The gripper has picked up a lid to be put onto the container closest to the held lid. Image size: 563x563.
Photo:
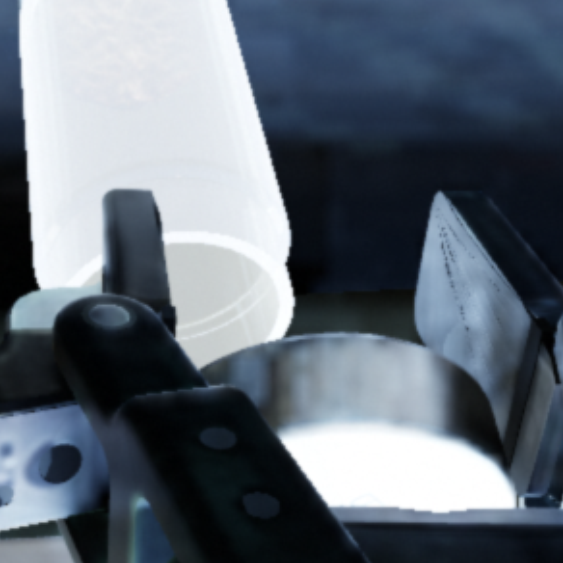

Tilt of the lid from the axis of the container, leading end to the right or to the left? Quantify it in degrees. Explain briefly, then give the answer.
Leading end at (313, 442)
10 mm back along its center line: (323, 509)
If it were straight, that would be at (329, 508)
The difference has a component of 6.2 px to the left
At about 8.32 px/mm, that's 6.2 / 8.32 = 0.7 mm
Its back end leans asin(0.7 / 10) = 4° that way, so its leading end points to the right
=> Right, 4 deg
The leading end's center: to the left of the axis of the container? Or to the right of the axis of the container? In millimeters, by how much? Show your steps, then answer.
Leading end at (313, 442), container at (172, 319)
Gap along the axis ≈ 36.0 mm
Pushed straight on, it lands at (264, 246)
Its miss has a component of 104.4 px to the right
Scale that way ≈ 6.57 px/mm
Offset = 104.4 / 6.57 = 15.9 mm
=> Right, 15.9 mm
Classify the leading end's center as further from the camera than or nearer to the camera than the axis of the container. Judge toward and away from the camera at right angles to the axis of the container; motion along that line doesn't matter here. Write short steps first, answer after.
Leading end at (313, 442), container at (172, 319)
Gap along the axis ≈ 36.0 mm
Pushed straight on, it lands at (264, 246)
Its miss has a component of 53.3 px nearer to the camera
Scale that way ≈ 4.44 px/mm
Offset = 53.3 / 4.44 = 12.0 mm
=> Nearer
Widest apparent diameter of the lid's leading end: 352 px
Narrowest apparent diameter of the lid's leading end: 198 px
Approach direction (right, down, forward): [-0.05, -0.73, 0.69]
